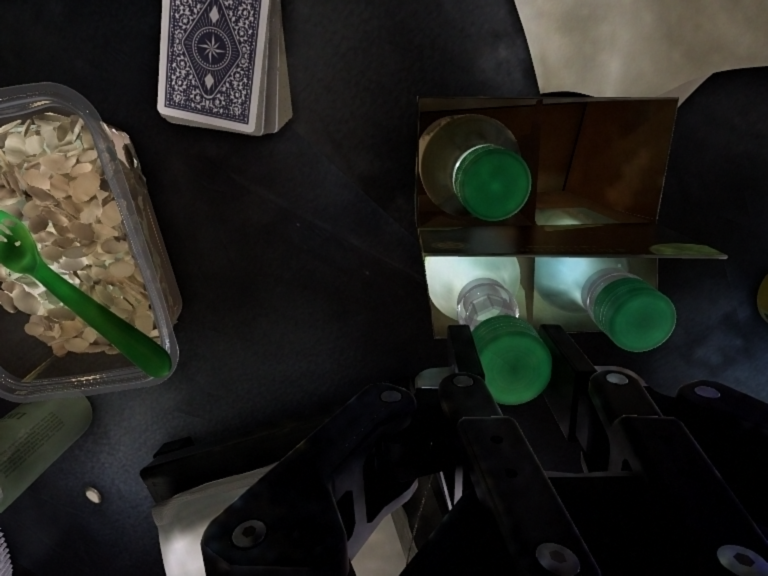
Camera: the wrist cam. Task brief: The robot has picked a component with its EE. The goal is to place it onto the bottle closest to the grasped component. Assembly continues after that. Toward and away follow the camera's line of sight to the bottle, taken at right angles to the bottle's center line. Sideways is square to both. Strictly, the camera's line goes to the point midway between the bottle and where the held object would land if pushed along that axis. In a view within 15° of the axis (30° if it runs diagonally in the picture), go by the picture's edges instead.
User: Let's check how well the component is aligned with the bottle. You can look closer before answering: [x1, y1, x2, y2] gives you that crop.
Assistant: [420, 250, 580, 410]
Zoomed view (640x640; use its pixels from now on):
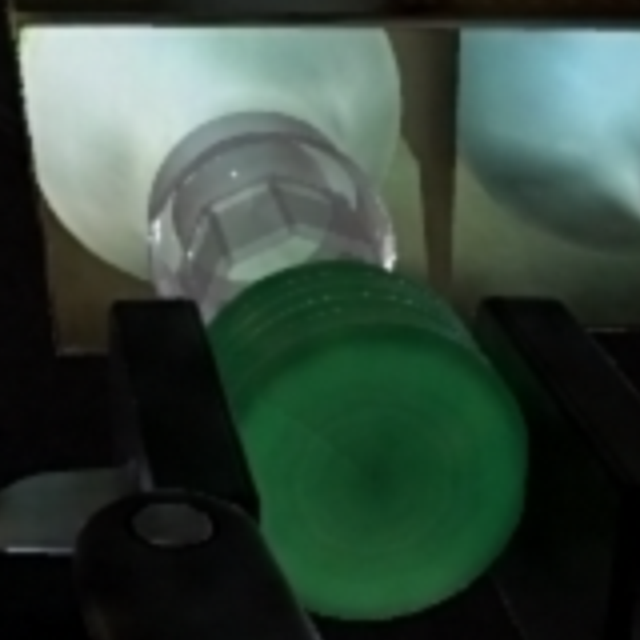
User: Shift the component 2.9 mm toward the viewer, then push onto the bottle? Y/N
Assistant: No. That move goes the wrong way. Tilt the component's back end 2.3 degrees to the left and 3.6 degrees away from the viewer, pivoting on its leading end. Move the component 2.9 mm away from the viewer. Then push it straight on.
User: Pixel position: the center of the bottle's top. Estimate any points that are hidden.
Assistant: (300, 320)
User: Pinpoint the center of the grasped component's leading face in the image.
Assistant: (325, 393)
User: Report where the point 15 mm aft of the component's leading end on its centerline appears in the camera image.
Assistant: (364, 465)
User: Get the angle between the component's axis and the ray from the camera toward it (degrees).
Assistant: 24.4 degrees
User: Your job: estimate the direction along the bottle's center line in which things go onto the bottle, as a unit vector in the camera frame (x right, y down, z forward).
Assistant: [0.04, -0.32, 0.95]
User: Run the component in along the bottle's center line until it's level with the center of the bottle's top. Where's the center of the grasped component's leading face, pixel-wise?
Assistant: (284, 296)
